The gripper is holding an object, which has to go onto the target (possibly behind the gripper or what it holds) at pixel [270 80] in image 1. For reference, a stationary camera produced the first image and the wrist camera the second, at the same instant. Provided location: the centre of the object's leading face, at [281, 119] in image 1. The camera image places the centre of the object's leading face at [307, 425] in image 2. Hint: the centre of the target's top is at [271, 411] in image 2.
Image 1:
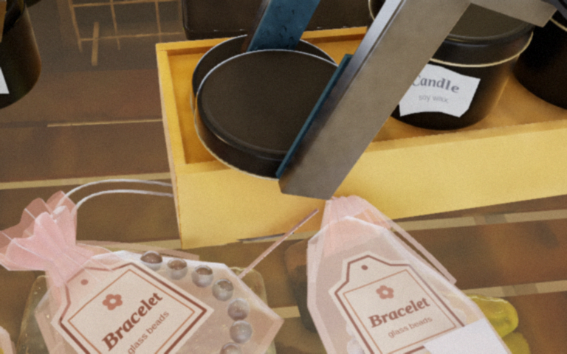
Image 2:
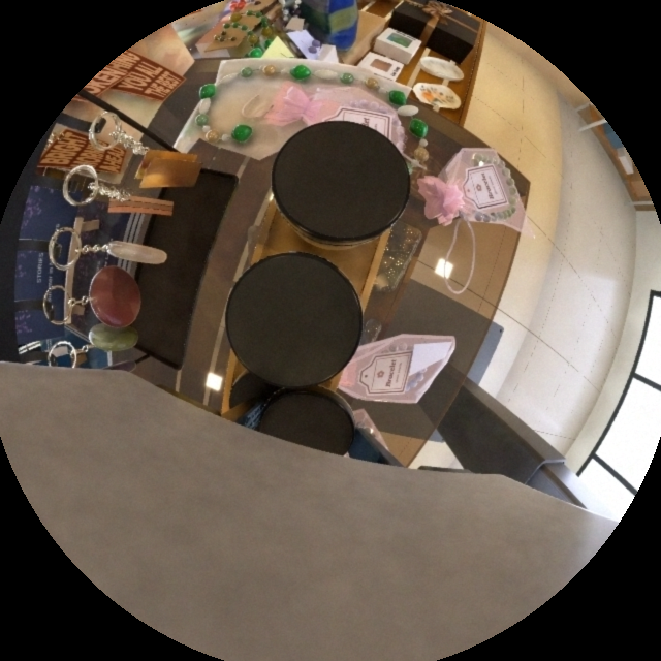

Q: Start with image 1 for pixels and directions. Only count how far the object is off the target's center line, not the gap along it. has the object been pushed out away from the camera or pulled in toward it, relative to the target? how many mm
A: pulled in toward the camera, 26 mm
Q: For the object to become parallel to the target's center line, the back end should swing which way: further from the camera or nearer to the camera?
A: Nearer
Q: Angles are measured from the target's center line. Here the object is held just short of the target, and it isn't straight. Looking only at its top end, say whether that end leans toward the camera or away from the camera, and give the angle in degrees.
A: Away from the camera, 4°
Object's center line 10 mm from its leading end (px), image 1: [283, 99]
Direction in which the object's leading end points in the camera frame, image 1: [-0.07, 0.69, 0.72]
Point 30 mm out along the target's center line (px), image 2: [264, 437]
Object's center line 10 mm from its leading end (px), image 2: [306, 434]
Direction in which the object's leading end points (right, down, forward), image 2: [0.01, -0.20, 0.98]
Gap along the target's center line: 4 mm
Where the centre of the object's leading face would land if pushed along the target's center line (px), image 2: [307, 422]
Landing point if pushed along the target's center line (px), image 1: [280, 126]
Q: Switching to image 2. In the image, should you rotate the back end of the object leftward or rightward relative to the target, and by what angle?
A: Rightward, 4°
